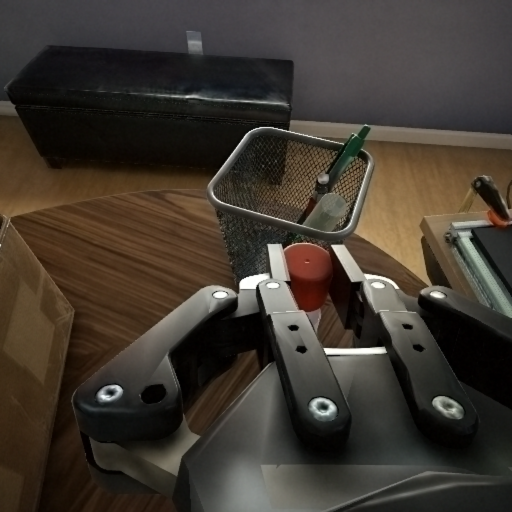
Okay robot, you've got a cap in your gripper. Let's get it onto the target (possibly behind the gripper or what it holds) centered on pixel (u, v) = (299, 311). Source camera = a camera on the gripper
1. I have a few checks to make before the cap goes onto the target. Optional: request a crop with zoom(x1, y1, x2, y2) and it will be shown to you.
zoom(240, 260, 350, 370)
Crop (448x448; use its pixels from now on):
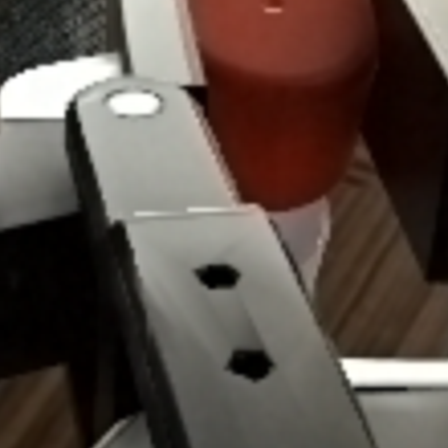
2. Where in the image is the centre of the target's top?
(241, 211)
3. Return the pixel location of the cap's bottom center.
(247, 126)
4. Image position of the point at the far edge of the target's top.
(259, 138)
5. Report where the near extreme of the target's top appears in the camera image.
(223, 288)
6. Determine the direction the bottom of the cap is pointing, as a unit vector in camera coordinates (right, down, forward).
[-0.04, 0.70, 0.71]
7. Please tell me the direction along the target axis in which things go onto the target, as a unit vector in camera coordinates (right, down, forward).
[-0.03, 0.63, 0.78]
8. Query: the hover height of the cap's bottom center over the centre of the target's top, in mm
19.2
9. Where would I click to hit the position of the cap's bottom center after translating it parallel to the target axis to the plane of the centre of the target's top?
(228, 208)
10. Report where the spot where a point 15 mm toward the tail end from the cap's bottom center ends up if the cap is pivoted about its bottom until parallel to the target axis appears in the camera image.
(264, 53)
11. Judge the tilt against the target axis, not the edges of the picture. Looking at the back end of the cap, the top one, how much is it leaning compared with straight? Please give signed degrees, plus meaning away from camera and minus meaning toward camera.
+5°
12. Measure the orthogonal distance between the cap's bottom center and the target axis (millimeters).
1.8
